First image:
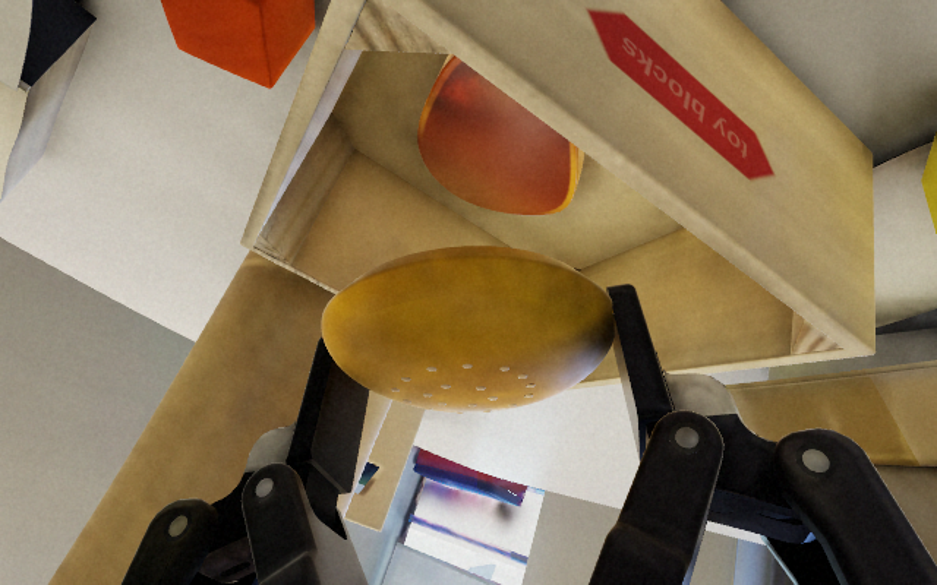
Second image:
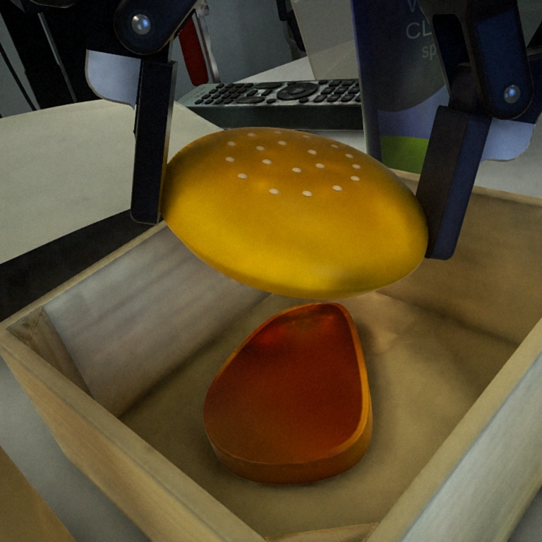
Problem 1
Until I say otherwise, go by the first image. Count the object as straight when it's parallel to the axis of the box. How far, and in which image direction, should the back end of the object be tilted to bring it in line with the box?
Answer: 20° to the left
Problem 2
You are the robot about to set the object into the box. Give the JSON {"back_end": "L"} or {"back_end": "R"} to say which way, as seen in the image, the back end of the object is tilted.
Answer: {"back_end": "R"}
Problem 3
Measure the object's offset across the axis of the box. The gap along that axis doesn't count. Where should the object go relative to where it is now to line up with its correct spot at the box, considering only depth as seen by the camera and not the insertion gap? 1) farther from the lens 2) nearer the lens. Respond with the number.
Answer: 1
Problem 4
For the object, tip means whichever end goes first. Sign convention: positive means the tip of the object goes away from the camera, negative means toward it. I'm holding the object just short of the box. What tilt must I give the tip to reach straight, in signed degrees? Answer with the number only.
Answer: -8
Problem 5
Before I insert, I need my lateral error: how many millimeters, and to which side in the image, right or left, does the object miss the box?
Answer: 1.8 mm, left
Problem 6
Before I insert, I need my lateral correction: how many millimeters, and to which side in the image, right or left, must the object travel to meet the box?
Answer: 1.8 mm, right
